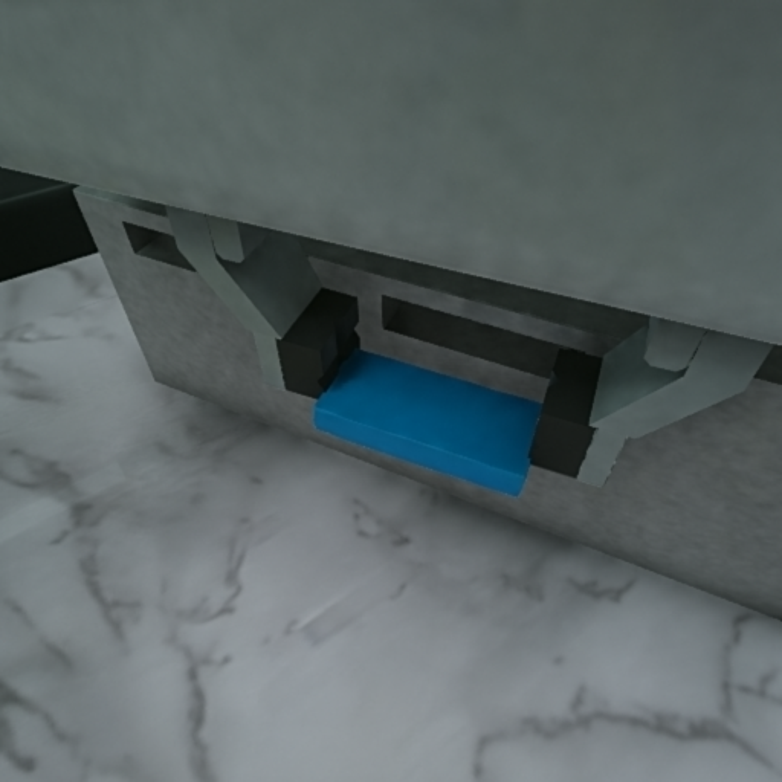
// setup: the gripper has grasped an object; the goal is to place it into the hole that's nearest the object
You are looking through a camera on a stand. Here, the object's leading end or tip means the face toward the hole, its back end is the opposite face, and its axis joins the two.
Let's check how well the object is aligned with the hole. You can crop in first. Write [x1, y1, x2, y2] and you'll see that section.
[250, 230, 630, 610]
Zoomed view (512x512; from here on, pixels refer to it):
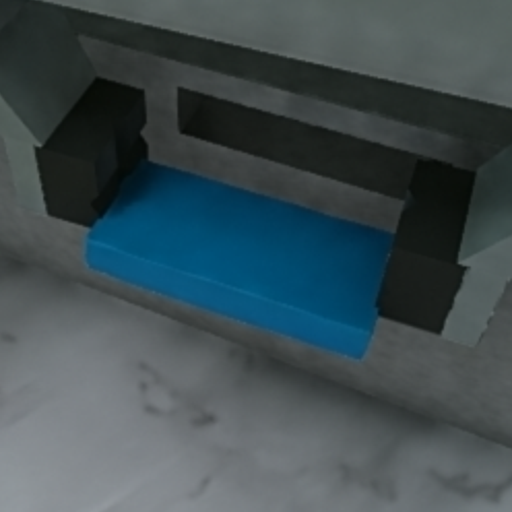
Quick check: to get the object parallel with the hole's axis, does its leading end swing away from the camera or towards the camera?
towards
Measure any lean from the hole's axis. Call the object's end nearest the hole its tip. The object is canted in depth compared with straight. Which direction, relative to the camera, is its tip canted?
Away from the camera
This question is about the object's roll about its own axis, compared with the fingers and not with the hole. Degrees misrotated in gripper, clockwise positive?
+2°
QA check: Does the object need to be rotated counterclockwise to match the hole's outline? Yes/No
Yes
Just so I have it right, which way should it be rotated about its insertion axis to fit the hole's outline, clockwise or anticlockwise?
Anticlockwise
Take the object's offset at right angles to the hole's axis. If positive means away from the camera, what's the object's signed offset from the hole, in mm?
+4.0 mm
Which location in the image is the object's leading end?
(262, 209)
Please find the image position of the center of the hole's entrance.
(304, 147)
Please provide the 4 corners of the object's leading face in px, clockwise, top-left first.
(138, 156), (401, 234), (391, 264), (138, 187)
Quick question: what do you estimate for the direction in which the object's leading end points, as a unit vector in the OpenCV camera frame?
[0.37, -0.66, 0.65]
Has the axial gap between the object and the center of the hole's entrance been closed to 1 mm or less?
no
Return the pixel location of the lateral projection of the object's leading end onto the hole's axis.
(276, 197)
